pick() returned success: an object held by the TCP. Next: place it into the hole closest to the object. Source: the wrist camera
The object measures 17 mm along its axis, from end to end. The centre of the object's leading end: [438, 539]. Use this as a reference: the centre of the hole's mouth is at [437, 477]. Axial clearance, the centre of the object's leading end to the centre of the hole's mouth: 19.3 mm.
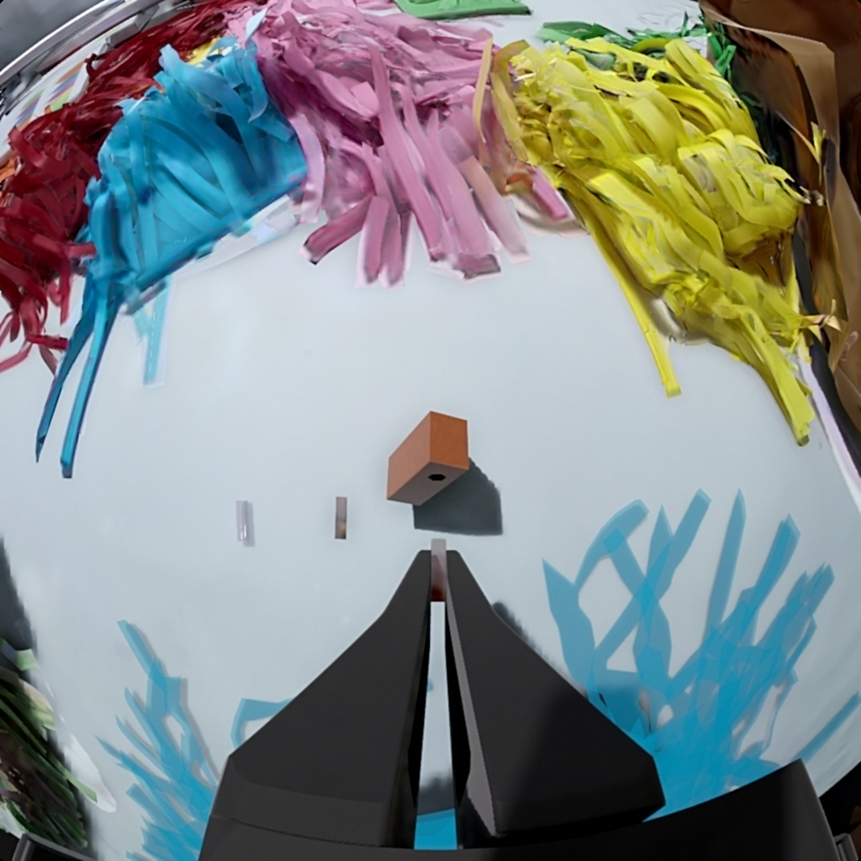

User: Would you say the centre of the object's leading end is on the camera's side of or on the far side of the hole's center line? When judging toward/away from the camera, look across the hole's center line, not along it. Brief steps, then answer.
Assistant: Leading end at [438, 539], hole at [437, 477]
Gap along the axis ≈ 19.3 mm
Pushed straight in, it lands at [438, 474]
Its miss has a component of 3.2 px towards the camera
Scale that way ≈ 1.38 px/mm
Offset = 3.2 / 1.38 = 2.3 mm
Answer: camera's side

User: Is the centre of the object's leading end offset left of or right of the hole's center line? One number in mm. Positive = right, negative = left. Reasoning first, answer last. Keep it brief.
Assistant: Leading end at [438, 539], hole at [437, 477]
Gap along the axis ≈ 19.3 mm
Pushed straight in, it lands at [438, 474]
Its miss has a component of 1.8 px right
Scale that way ≈ 3.47 px/mm
Offset = 1.8 / 3.47 = 0.5 mm
Answer: 0.5

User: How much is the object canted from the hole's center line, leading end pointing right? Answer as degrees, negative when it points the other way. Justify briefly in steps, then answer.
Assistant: Leading end at [438, 539]
10 mm back along its center line: [438, 576]
If it were straight, that would be at [438, 576]
The difference has a component of 0.0 px left
At about 3.82 px/mm, that's 0.0 / 3.82 = 0.0 mm
Its back end leans asin(0.0 / 10) = 0° that way
Answer: 0

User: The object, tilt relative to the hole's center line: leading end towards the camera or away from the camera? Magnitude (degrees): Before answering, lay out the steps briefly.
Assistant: If it were straight, the object would be seen about 75° from end-on
It's seen about 81° from end-on
Its back end leans 81 - 75 = 6° away from the camera, so its leading end points towards the camera
Answer: towards, 6 degrees

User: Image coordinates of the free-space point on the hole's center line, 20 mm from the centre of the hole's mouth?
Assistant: [436, 544]
